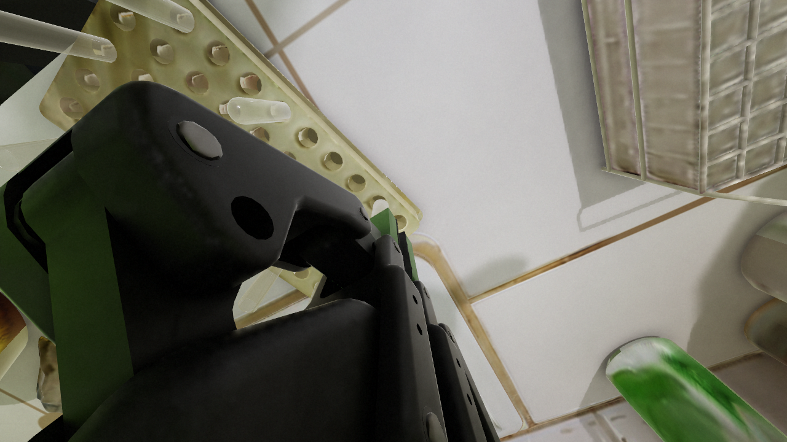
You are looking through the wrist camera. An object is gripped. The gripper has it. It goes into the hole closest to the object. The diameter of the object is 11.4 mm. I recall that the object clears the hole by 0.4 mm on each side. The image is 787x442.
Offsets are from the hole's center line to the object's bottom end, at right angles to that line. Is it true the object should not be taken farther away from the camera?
Yes
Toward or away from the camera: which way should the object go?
Toward the camera
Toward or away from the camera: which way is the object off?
Away from the camera
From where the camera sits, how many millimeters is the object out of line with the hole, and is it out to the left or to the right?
1.9 mm, to the right
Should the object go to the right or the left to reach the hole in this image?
The left
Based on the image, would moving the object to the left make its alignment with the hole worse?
No
